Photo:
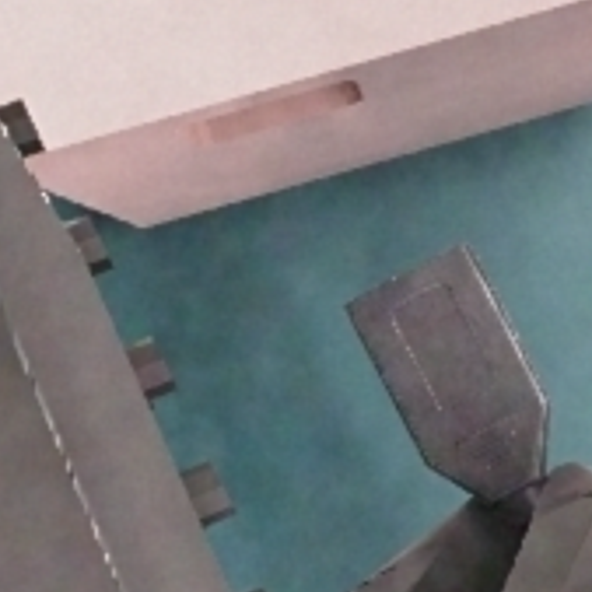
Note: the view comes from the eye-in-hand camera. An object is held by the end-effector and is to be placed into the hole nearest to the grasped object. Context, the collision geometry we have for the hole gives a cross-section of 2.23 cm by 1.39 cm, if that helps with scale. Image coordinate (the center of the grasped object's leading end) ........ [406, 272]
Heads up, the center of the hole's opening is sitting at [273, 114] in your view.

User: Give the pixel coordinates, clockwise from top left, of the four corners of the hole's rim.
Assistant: [171, 129], [353, 77], [368, 100], [199, 148]

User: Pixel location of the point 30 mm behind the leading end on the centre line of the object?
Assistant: [515, 484]

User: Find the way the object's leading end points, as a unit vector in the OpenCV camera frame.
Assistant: [-0.46, -0.89, -0.04]

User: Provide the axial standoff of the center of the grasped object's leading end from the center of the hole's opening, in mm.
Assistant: 22.5 mm

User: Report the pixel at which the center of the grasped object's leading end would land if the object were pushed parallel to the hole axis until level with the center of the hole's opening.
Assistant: [358, 98]

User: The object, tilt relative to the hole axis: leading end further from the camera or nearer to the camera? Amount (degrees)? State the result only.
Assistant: 0°

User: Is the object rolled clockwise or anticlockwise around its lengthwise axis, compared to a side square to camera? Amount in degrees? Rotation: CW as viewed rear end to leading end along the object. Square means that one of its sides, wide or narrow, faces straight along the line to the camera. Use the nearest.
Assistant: anticlockwise, 2°

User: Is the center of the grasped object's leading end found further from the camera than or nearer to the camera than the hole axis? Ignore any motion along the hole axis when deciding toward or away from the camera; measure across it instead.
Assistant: further

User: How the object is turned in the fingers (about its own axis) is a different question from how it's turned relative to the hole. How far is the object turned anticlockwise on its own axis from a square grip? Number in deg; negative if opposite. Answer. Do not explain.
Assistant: -15

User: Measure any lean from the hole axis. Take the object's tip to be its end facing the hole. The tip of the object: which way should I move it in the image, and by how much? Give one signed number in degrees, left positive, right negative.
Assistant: -12°

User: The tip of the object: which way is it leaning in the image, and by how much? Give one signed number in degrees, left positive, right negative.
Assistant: 12°

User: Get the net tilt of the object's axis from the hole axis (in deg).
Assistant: 12°
